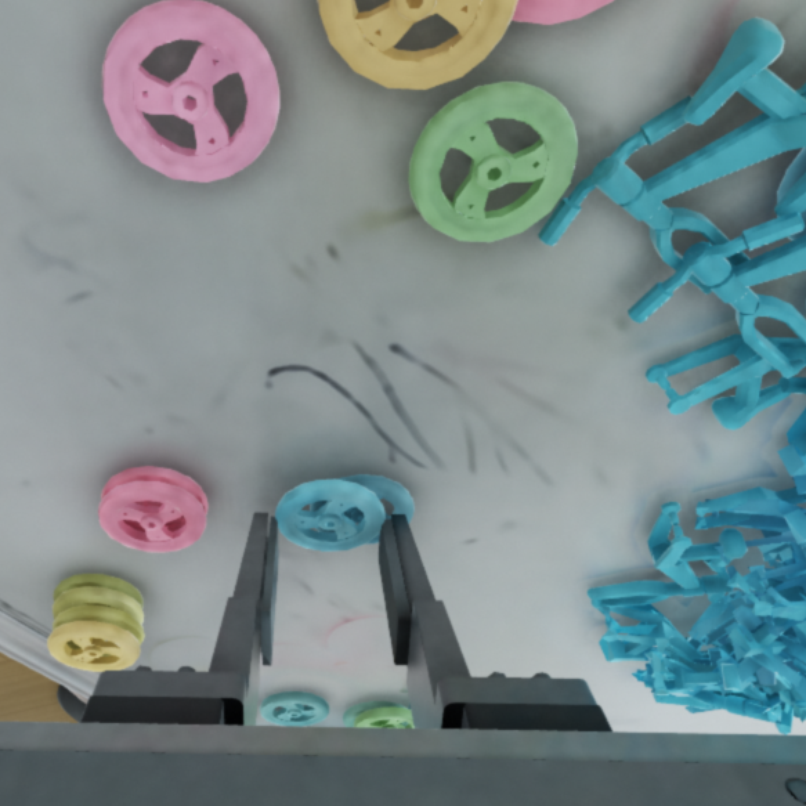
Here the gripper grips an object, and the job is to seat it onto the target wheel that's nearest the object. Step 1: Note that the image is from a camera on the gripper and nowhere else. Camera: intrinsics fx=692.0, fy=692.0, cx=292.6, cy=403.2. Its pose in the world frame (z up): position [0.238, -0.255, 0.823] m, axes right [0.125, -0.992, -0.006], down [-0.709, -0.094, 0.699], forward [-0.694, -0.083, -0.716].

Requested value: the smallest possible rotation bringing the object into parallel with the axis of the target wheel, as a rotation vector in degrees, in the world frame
[1, 1, 0]

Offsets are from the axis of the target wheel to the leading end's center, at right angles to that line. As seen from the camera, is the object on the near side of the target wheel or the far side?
near

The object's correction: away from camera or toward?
Away from the camera.

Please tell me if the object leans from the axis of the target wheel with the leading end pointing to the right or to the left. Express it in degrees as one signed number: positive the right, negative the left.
1

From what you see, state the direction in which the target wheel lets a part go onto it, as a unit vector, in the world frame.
[0.00, 0.00, -1.00]

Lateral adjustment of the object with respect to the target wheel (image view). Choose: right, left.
Right

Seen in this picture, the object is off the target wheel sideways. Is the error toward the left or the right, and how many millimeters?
Toward the left, 9 mm

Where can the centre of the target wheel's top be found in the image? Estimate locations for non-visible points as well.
(362, 518)

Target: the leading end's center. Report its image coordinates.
(330, 509)

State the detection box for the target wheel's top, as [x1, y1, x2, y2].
[311, 486, 413, 547]

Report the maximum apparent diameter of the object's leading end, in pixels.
107

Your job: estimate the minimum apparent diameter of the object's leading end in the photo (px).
63

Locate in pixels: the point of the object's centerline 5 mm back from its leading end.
(330, 524)

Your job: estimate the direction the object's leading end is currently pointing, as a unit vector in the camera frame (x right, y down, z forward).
[0.03, -0.71, 0.70]

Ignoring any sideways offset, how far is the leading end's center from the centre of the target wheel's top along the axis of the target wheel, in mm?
2 mm

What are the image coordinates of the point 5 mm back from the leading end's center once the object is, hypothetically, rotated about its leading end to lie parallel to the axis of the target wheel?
(330, 524)

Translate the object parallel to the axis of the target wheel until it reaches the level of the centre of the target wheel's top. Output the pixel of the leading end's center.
(329, 503)

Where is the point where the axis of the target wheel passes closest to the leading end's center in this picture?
(362, 524)
